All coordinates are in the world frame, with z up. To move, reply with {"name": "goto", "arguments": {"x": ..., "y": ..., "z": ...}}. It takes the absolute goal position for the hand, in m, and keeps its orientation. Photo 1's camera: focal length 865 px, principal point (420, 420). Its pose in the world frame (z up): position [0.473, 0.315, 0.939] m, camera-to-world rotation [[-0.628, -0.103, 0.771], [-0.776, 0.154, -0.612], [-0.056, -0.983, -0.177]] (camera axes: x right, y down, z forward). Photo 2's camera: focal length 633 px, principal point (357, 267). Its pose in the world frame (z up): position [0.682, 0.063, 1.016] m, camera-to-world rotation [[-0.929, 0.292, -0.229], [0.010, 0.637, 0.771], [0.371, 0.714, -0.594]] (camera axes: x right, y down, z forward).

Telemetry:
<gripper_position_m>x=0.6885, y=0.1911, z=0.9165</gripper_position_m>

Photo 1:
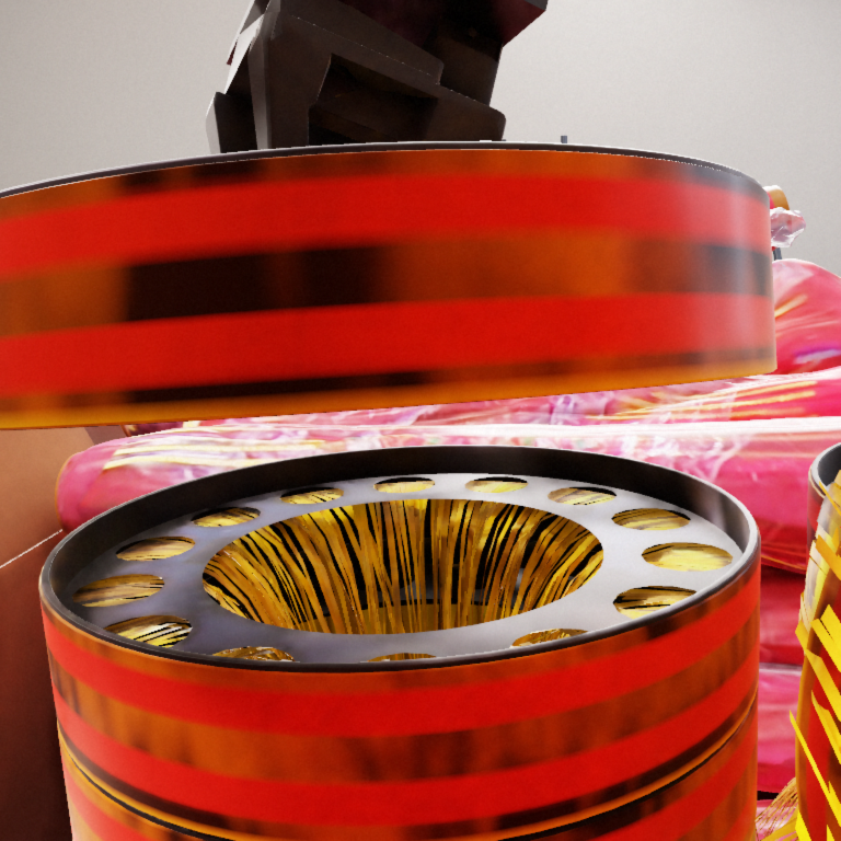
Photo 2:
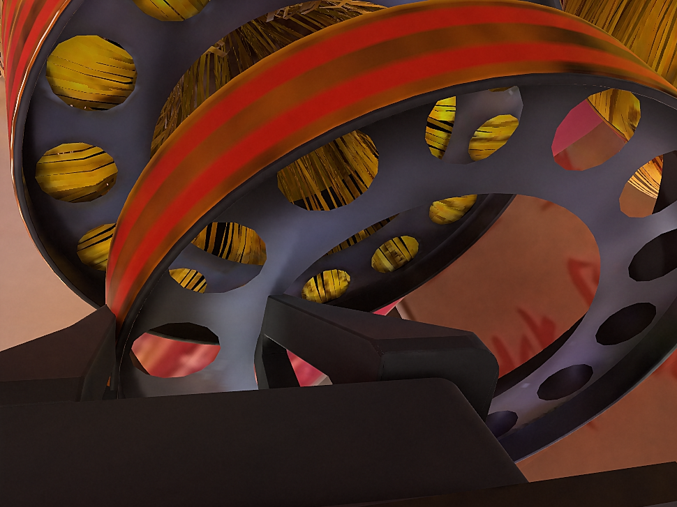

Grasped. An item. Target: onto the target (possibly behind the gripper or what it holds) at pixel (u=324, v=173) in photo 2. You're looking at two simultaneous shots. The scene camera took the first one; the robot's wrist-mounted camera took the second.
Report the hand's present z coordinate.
0.9165
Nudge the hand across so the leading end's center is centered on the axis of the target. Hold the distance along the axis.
{"name": "goto", "arguments": {"x": 0.7014, "y": 0.1732, "z": 0.9165}}
